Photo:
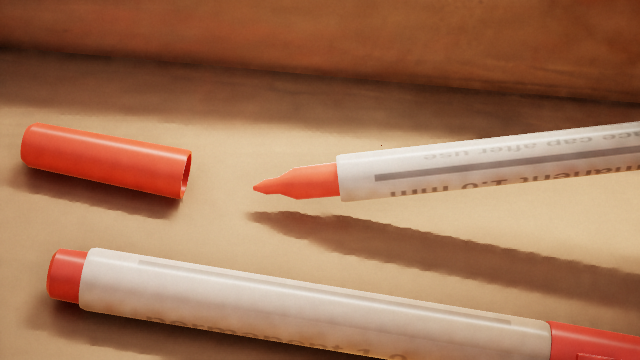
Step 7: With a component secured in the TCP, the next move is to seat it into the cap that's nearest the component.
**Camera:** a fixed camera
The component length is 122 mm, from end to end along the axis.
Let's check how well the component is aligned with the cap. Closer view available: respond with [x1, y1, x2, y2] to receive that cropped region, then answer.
[70, 20, 350, 300]
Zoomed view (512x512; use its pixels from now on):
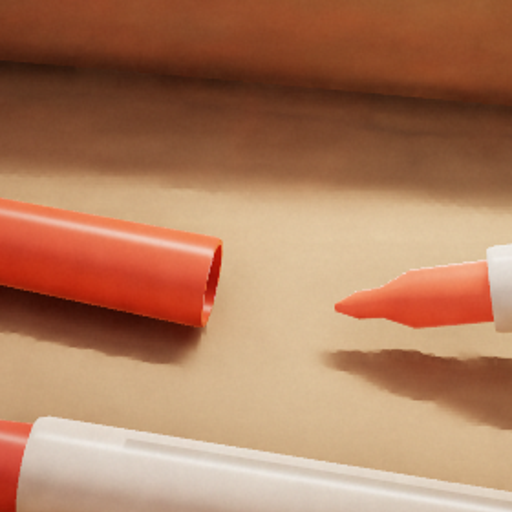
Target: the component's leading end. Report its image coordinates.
[335, 307]
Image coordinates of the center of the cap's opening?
[212, 283]
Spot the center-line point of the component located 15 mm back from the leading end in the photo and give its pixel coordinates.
[451, 295]
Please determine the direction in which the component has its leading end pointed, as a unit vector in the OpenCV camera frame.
[-0.99, 0.11, 0.05]
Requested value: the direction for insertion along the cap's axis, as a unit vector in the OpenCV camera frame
[-0.98, -0.20, 0.01]
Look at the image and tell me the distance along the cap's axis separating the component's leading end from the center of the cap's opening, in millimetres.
16 mm
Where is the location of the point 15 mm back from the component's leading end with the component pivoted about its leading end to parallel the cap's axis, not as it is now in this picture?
[450, 330]
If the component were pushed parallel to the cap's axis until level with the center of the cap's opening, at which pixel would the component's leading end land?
[212, 283]
